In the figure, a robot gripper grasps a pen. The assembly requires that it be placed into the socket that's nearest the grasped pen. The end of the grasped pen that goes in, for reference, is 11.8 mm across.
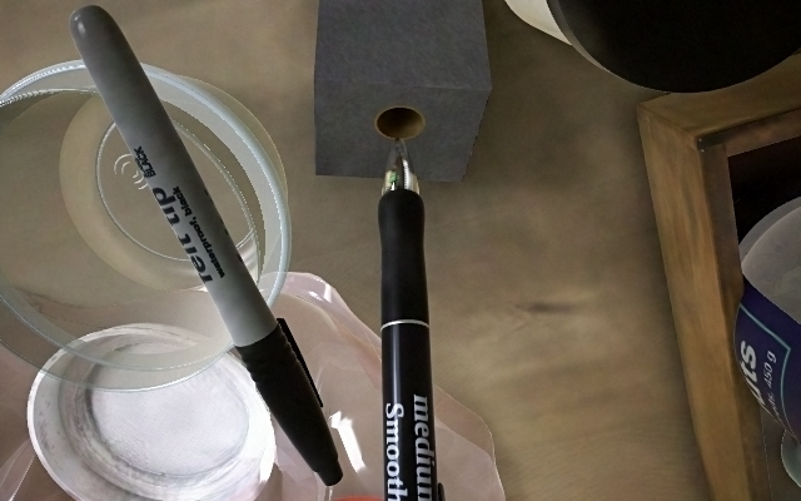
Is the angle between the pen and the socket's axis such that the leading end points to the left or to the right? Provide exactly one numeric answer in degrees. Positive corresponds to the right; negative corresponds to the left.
-1
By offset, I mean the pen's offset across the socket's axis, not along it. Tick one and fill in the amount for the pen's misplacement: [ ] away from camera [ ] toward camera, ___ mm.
Toward camera, 2.8 mm
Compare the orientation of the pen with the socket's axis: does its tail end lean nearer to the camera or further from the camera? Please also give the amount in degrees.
further, 3°
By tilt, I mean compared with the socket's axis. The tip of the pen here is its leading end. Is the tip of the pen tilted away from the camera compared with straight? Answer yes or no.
no
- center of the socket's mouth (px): (399, 123)
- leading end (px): (398, 140)
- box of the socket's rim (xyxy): [376, 107, 422, 138]
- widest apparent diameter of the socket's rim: 46 px
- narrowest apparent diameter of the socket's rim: 31 px
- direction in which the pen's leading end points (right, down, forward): [-0.03, -0.89, 0.45]
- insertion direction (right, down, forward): [-0.02, -0.86, 0.50]
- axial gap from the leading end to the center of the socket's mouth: 0.82 cm
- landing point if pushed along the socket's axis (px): (398, 116)
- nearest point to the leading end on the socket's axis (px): (400, 147)
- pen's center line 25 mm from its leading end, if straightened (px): (400, 220)
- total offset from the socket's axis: 0.28 cm
